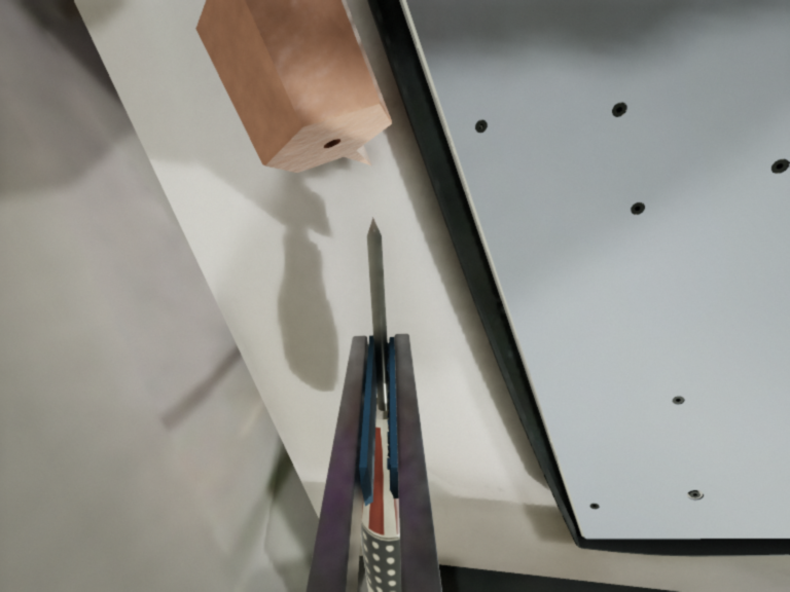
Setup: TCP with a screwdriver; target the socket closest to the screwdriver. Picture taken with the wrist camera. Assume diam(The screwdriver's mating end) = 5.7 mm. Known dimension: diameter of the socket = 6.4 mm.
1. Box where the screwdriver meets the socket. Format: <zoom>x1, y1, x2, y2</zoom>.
<zoom>270, 90, 480, 300</zoom>
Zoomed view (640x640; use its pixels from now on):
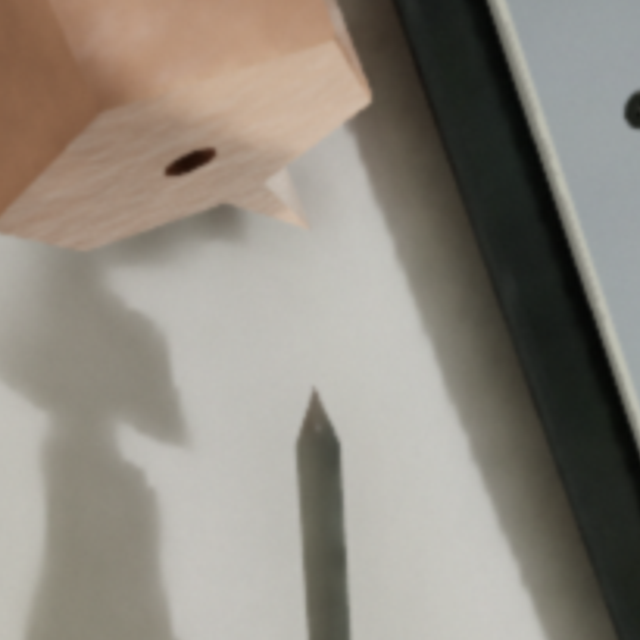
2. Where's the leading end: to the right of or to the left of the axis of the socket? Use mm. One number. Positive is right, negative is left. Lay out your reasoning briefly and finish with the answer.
Leading end at [314, 385], socket at [190, 162]
Gap along the axis ≈ 27.3 mm
Pushed straight in, it lands at [217, 157]
Its miss has a component of 27.4 px right
Scale that way ≈ 8.84 px/mm
Offset = 27.4 / 8.84 = 3.1 mm
Answer: 3.1
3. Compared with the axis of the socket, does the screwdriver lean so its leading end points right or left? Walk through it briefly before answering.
Leading end at [314, 385]
20 mm back along its center line: [323, 549]
If it were straight, that would be at [378, 537]
The difference has a component of 55.7 px left
At about 7.93 px/mm, that's 55.7 / 7.93 = 7.0 mm
Its rear end leans asin(7.0 / 20) = 20° that way, so its leading end points right
Answer: right
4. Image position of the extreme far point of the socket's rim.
[194, 170]
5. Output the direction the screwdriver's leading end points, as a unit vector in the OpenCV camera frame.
[-0.04, -0.97, -0.23]
